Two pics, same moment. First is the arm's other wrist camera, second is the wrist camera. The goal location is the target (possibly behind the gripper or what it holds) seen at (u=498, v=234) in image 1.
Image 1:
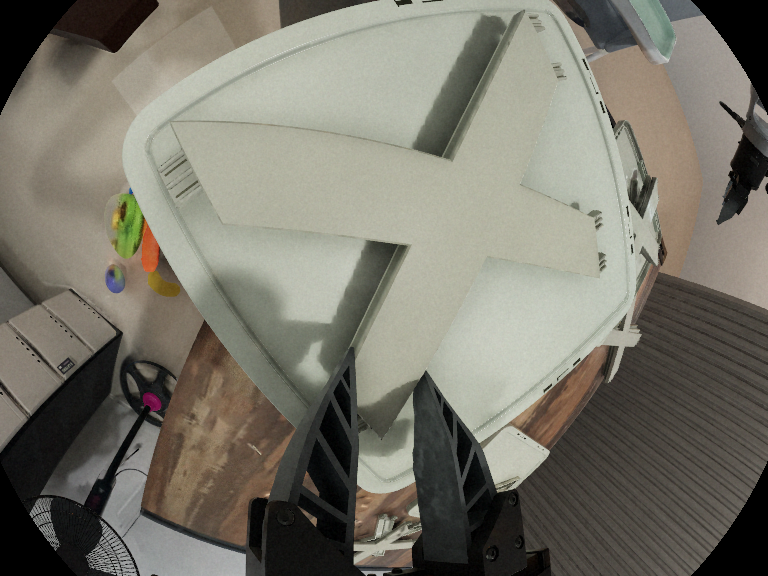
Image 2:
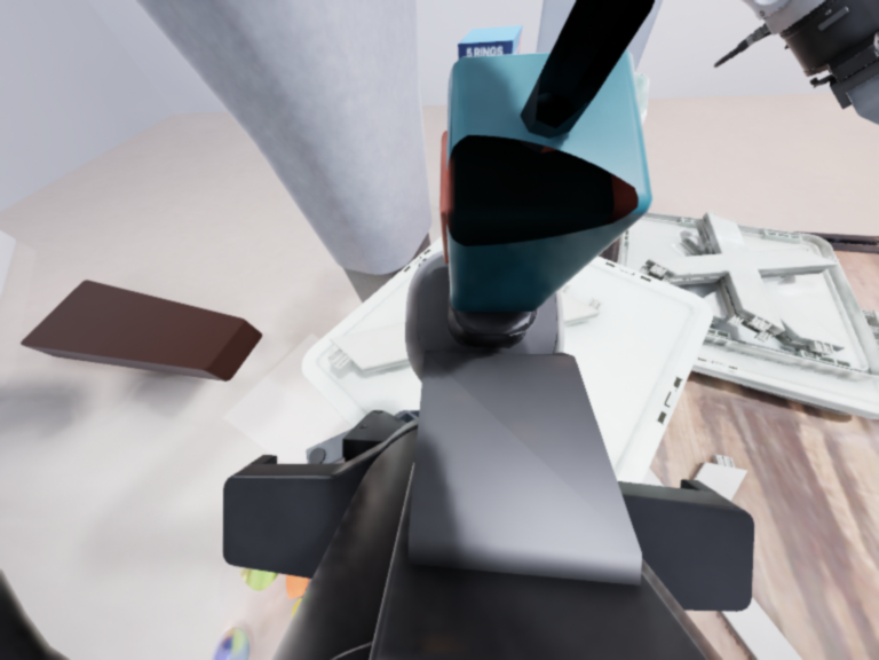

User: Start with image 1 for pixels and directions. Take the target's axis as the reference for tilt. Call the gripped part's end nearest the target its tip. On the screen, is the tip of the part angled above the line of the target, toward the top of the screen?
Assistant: Yes

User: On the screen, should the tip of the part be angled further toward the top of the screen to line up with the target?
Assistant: No

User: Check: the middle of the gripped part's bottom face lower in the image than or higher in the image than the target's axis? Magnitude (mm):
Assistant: Higher, 8.4 mm

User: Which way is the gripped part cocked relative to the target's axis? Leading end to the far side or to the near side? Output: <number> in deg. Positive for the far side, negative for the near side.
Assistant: -2

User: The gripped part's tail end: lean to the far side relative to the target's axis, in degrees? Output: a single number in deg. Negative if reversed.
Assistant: 2

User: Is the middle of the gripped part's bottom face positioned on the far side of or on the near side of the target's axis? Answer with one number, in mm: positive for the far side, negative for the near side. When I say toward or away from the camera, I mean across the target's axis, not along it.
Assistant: -27.8

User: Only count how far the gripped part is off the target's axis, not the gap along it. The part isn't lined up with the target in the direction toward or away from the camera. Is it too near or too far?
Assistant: Too near

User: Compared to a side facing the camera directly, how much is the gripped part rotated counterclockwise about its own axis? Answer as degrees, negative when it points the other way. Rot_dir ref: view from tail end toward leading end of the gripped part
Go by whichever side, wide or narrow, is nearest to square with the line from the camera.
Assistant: 31
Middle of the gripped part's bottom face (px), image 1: [458, 209]
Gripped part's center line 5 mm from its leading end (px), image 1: [465, 210]
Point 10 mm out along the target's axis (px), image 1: [512, 236]
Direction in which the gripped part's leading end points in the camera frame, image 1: [-0.30, -0.31, 0.90]
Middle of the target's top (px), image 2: [500, 333]
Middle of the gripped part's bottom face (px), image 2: [464, 330]
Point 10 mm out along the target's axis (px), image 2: [501, 327]
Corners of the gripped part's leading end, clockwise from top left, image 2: [322, 353], [457, 235], [601, 309], [477, 498]
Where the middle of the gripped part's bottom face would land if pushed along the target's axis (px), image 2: [464, 336]
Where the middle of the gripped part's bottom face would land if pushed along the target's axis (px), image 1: [447, 208]

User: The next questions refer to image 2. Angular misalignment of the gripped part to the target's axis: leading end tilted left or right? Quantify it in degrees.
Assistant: Left, 3°

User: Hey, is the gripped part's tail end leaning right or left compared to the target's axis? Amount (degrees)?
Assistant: Right, 3°

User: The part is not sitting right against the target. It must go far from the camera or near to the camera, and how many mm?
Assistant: Far from the camera, by 4.8 mm.

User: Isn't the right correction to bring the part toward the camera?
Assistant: No
